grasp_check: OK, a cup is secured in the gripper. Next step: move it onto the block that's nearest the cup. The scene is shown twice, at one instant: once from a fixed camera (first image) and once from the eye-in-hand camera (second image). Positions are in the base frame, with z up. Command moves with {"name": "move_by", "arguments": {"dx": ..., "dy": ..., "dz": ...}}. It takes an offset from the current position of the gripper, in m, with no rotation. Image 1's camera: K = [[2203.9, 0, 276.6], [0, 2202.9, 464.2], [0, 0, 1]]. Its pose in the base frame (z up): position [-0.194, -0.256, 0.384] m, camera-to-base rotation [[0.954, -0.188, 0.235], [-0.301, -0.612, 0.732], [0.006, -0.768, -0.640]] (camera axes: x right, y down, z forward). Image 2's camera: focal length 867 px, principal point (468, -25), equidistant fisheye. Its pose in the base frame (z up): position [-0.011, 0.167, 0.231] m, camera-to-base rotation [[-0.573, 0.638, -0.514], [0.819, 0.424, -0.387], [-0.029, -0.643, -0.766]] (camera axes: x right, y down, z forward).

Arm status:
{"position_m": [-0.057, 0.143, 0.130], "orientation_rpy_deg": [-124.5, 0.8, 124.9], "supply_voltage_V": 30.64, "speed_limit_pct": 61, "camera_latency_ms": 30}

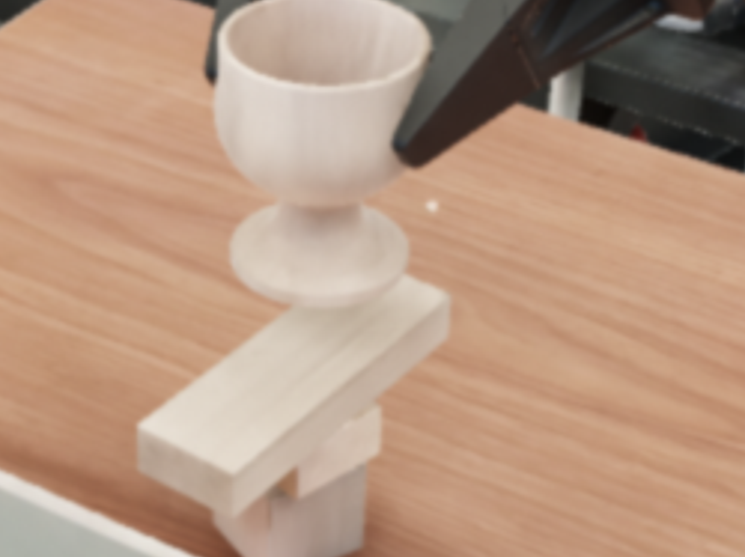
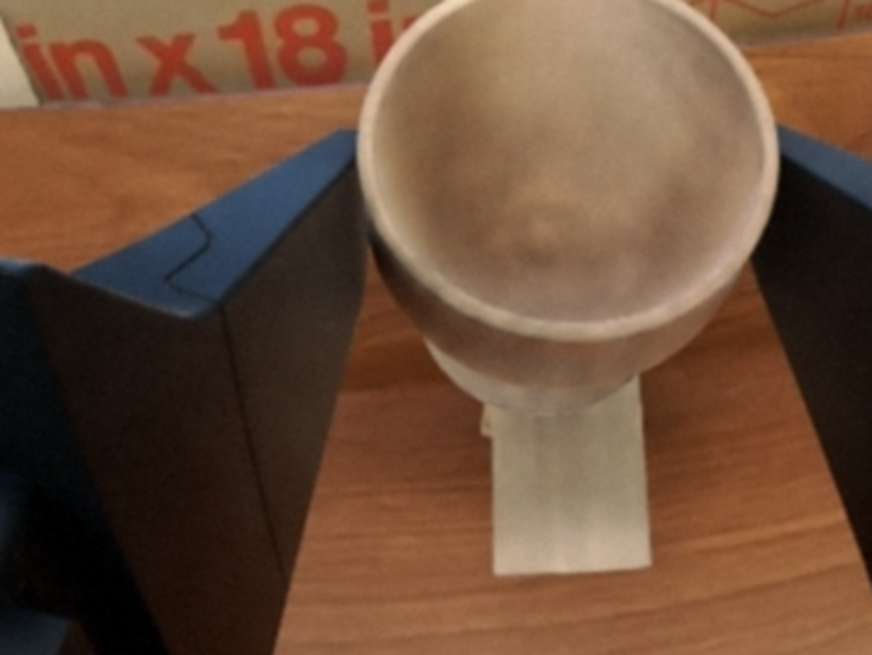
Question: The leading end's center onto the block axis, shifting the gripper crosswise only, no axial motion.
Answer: {"name": "move_by", "arguments": {"dx": -0.003, "dy": 0.006, "dz": 0.000}}
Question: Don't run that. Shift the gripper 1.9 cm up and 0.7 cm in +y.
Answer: {"name": "move_by", "arguments": {"dx": 0.000, "dy": 0.007, "dz": 0.019}}
